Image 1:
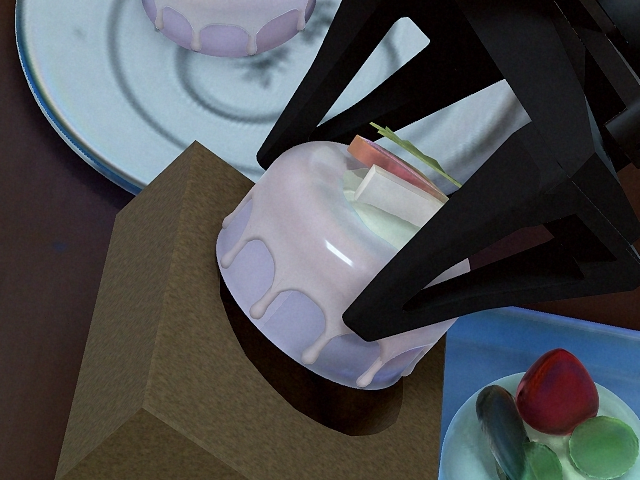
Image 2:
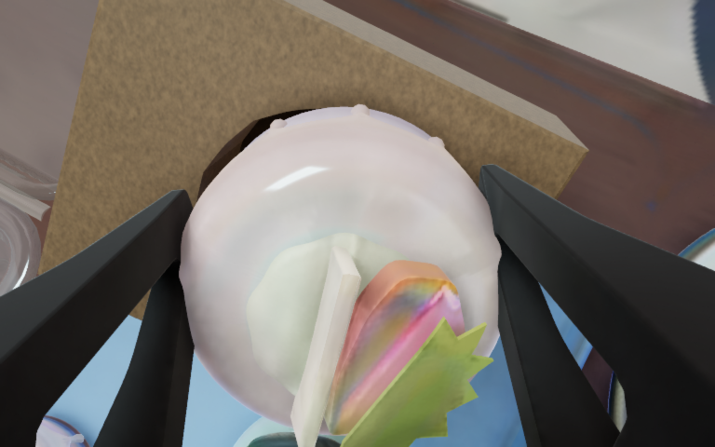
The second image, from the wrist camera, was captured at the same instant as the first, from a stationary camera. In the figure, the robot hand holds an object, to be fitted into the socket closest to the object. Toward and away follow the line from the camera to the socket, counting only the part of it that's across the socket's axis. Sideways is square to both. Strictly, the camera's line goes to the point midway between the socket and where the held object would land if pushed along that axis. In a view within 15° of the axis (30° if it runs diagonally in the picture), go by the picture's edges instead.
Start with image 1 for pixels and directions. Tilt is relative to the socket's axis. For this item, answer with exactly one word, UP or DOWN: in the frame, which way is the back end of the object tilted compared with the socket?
UP

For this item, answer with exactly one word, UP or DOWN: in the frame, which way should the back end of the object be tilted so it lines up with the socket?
DOWN

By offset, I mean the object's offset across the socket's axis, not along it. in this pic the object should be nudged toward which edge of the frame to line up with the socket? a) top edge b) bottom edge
b

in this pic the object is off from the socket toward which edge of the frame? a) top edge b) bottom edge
a
